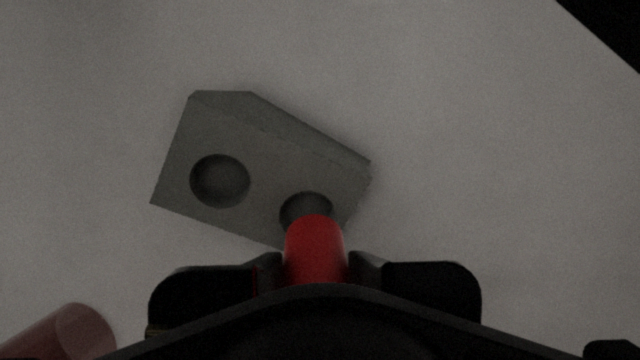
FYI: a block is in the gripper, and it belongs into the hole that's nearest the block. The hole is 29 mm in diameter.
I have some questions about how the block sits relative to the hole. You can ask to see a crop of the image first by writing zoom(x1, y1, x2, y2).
zoom(240, 180, 370, 310)
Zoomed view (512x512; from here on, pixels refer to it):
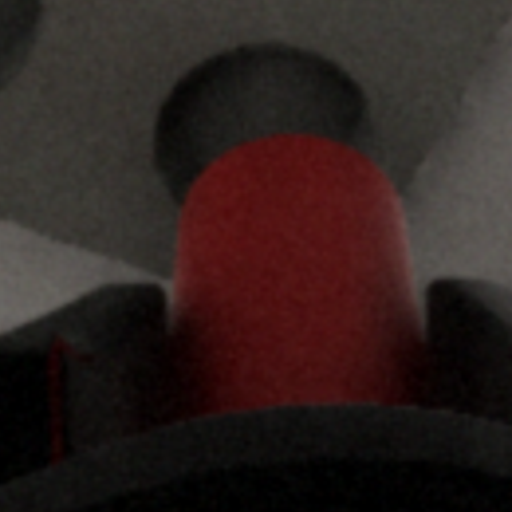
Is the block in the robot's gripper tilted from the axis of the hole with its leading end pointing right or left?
Right
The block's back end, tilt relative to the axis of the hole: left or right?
Left
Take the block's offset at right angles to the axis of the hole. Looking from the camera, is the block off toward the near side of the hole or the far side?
Far side
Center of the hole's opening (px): (264, 143)
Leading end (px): (292, 229)
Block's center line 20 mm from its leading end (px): (295, 331)
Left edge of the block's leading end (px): (179, 241)
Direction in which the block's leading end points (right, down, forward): [-0.03, -0.42, 0.91]
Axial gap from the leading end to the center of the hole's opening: 1.45 cm
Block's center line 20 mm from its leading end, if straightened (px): (306, 328)
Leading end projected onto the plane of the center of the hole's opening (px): (283, 169)
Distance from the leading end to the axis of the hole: 0.47 cm
